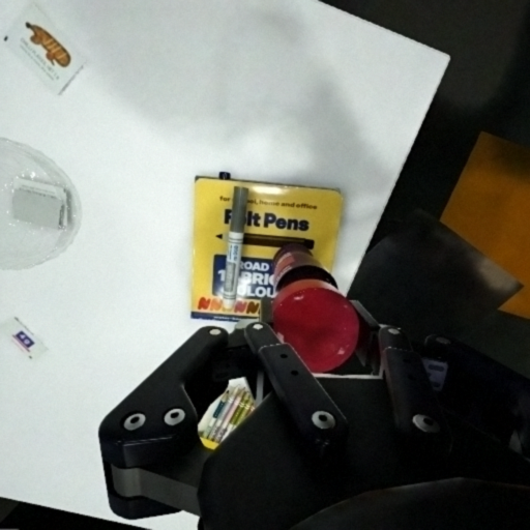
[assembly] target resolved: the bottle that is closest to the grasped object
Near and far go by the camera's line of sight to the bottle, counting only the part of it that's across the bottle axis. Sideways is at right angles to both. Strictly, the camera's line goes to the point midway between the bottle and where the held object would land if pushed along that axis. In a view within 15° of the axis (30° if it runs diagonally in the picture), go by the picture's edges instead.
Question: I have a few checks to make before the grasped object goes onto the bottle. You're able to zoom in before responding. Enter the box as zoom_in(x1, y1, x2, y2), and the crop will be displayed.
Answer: zoom_in(250, 240, 390, 380)
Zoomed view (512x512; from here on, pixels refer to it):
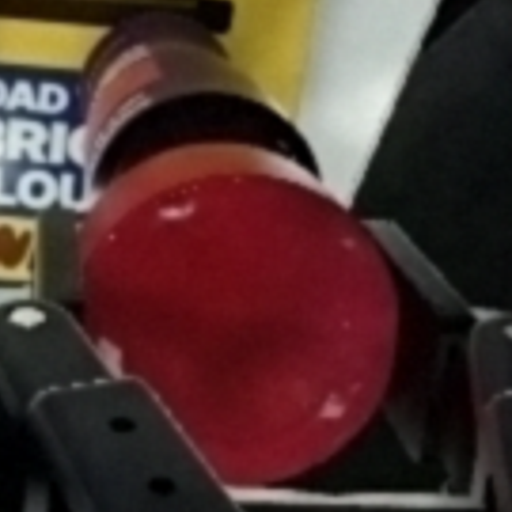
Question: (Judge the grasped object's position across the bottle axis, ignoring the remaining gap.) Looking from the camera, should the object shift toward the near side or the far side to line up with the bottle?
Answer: Far side
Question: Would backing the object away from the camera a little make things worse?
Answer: No
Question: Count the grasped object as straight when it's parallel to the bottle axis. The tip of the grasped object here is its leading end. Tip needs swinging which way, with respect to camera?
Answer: Toward the camera.
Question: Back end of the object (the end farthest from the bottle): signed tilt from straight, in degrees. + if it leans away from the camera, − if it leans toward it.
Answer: -5°
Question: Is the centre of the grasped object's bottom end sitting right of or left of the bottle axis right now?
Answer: left
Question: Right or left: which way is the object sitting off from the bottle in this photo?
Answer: left
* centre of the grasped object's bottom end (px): [213, 286]
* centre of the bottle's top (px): [214, 226]
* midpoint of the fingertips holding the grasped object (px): [207, 260]
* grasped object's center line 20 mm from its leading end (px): [235, 337]
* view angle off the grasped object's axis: 23 deg
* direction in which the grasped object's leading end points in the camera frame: [0.00, -0.17, 0.99]
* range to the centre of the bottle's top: 19.8 cm
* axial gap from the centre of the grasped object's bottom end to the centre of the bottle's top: 32.8 mm
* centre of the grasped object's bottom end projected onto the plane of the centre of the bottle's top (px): [185, 211]
